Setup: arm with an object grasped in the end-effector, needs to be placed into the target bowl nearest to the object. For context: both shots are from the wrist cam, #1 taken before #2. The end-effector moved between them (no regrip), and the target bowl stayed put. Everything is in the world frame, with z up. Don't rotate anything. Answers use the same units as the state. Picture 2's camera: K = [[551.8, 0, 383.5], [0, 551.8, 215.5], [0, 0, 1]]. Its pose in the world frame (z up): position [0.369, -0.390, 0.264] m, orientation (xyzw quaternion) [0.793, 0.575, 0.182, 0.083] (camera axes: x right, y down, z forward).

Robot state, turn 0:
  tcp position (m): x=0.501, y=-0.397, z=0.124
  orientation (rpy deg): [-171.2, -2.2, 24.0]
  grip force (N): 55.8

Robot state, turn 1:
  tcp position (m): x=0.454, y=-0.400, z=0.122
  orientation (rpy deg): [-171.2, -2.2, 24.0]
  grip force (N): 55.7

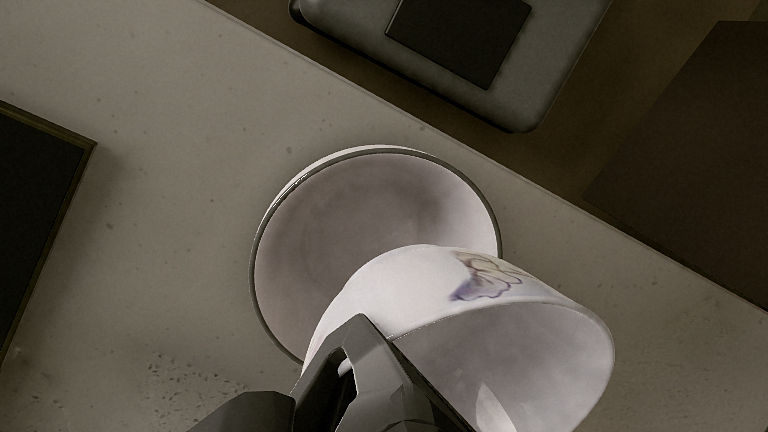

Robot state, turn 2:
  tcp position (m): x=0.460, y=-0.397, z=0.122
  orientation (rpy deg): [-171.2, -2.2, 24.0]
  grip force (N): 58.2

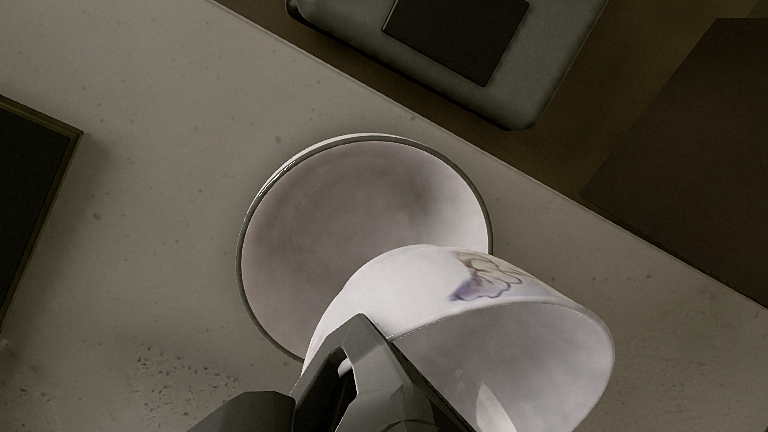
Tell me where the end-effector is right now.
x=0.460, y=-0.397, z=0.122
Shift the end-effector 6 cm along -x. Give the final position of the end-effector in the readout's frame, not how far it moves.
x=0.400, y=-0.397, z=0.122
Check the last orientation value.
[-171.2, -2.2, 24.0]
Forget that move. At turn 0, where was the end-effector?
x=0.501, y=-0.397, z=0.124
